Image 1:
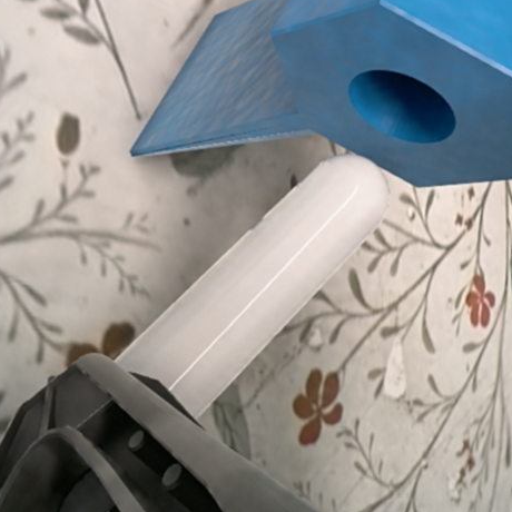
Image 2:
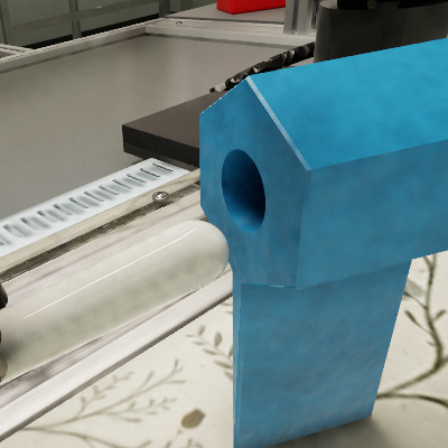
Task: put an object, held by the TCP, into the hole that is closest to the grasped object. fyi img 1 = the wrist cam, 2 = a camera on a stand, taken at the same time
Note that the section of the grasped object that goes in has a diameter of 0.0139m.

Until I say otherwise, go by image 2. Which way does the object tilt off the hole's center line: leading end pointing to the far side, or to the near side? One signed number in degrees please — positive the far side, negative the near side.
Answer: -18.0
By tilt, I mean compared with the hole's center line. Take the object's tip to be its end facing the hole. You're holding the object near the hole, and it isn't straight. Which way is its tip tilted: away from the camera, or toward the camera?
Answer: toward
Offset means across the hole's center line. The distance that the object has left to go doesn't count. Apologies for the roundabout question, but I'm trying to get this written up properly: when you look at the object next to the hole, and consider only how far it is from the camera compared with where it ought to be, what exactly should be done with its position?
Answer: Move it farther from the camera
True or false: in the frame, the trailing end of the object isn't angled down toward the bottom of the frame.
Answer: False
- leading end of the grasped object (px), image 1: (376, 167)
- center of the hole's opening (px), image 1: (401, 108)
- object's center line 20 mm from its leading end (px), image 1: (286, 257)
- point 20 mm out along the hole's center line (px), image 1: (350, 217)
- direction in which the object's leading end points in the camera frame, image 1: [0.70, -0.68, 0.22]
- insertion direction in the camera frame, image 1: [0.41, -0.79, 0.46]
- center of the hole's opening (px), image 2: (241, 191)
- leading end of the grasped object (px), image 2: (225, 238)
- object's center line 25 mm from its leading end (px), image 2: (112, 292)
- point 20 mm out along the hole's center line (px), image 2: (148, 212)
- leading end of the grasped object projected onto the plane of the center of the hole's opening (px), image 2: (255, 231)
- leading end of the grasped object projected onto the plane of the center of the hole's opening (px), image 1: (391, 135)
